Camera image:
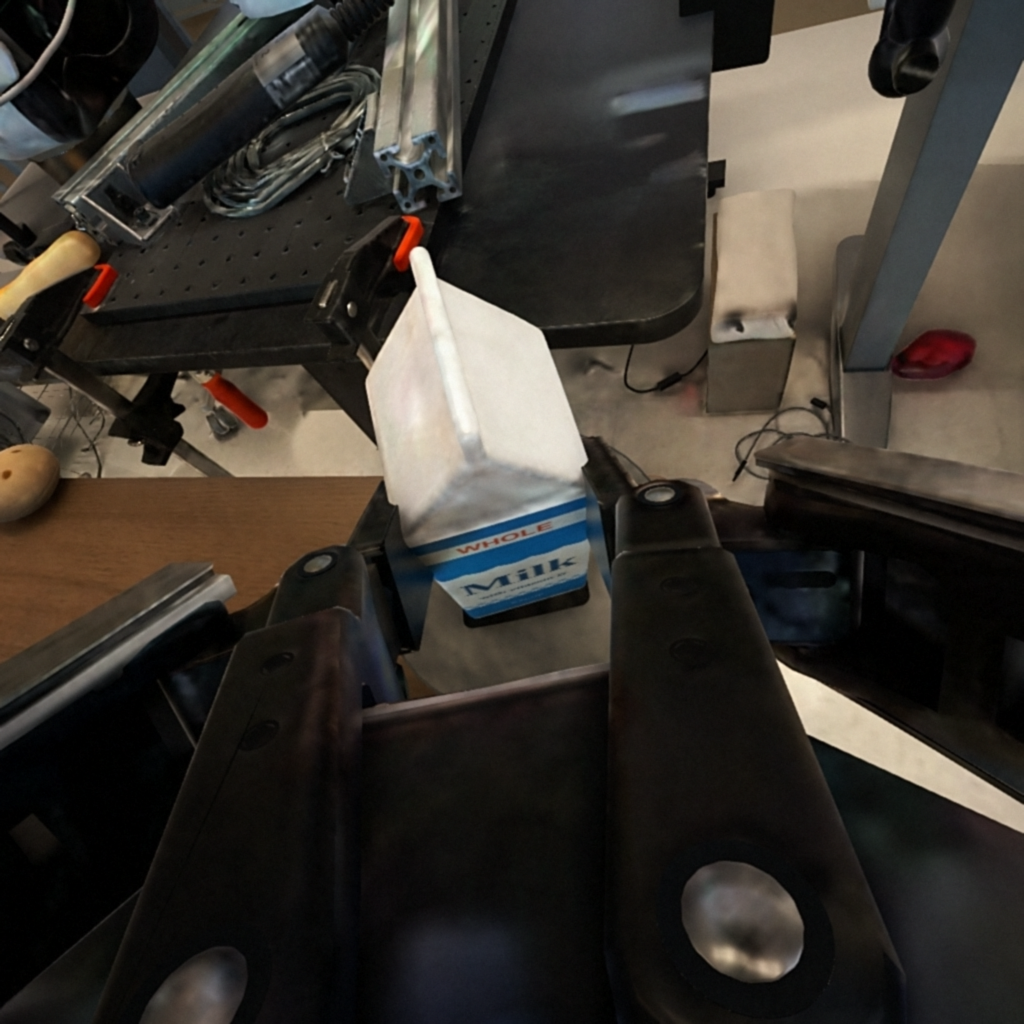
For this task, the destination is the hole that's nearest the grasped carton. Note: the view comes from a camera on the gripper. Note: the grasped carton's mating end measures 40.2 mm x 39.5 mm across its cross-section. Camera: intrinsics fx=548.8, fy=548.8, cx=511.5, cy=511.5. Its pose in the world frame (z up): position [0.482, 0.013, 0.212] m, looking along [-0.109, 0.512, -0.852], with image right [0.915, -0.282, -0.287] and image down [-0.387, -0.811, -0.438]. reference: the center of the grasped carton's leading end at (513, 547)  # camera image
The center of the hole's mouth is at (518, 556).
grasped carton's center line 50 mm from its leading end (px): (491, 485)

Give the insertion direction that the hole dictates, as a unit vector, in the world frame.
[0.00, 0.00, -1.00]

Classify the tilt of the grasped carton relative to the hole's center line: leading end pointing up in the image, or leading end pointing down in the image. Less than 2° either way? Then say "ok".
up

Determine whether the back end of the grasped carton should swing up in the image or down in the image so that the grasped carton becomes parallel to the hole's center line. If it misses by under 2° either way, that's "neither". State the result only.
up

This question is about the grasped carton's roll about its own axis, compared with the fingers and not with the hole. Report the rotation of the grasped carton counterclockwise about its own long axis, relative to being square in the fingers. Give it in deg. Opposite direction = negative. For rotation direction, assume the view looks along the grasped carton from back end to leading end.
5
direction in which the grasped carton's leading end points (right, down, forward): [0.11, 0.36, 0.93]
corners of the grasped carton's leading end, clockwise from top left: (445, 510), (553, 479), (588, 587), (471, 621)
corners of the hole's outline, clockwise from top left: (455, 514), (569, 486), (592, 604), (463, 630)
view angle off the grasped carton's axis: 19°

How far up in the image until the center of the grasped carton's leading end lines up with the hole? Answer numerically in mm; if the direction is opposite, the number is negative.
-0.5

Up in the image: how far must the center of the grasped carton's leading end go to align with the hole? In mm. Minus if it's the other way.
-0.5
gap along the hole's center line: 6.3 mm

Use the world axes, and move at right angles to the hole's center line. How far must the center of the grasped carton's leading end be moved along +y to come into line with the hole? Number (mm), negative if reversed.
-0.5
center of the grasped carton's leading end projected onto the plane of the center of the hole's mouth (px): (519, 554)

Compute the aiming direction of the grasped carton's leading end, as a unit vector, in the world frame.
[-0.14, 0.15, -0.98]

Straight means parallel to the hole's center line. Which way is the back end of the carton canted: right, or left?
It's canted right.

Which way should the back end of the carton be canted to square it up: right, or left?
It should be canted left.

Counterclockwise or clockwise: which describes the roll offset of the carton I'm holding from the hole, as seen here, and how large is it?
Counterclockwise, 7°.

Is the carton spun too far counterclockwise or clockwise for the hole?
Counterclockwise
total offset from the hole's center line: 0.5 mm
